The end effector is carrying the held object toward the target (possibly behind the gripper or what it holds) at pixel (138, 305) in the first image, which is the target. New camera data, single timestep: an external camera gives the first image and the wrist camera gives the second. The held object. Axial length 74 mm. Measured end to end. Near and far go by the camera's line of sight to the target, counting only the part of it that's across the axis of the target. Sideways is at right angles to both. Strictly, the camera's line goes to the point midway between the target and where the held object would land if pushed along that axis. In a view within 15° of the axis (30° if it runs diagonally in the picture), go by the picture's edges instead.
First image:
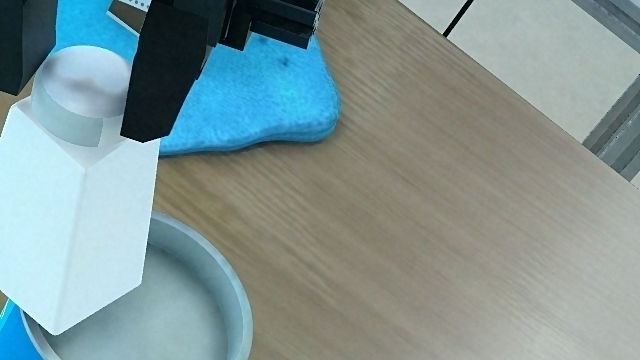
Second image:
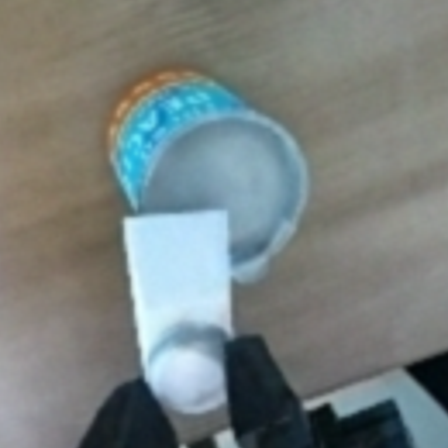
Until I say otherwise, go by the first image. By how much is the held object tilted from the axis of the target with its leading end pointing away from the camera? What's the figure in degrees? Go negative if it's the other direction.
-2

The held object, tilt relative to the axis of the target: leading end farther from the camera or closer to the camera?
Closer

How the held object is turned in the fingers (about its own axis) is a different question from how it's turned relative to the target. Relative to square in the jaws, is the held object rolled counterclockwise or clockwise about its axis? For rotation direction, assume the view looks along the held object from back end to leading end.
Clockwise

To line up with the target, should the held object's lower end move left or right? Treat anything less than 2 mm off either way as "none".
Right

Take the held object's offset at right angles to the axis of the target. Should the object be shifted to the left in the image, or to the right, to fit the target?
It should be shifted to the right.

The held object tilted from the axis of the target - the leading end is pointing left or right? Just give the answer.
Right

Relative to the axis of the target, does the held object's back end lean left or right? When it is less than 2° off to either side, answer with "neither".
Left
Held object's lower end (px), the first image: [50, 269]
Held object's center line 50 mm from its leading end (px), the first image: [82, 140]
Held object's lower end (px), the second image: [177, 252]
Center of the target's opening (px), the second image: [225, 197]
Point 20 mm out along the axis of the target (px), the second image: [242, 218]
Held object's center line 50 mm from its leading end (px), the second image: [189, 330]
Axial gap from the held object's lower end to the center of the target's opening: 5.1 mm
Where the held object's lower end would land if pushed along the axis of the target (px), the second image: [174, 247]
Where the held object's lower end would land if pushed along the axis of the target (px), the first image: [44, 279]
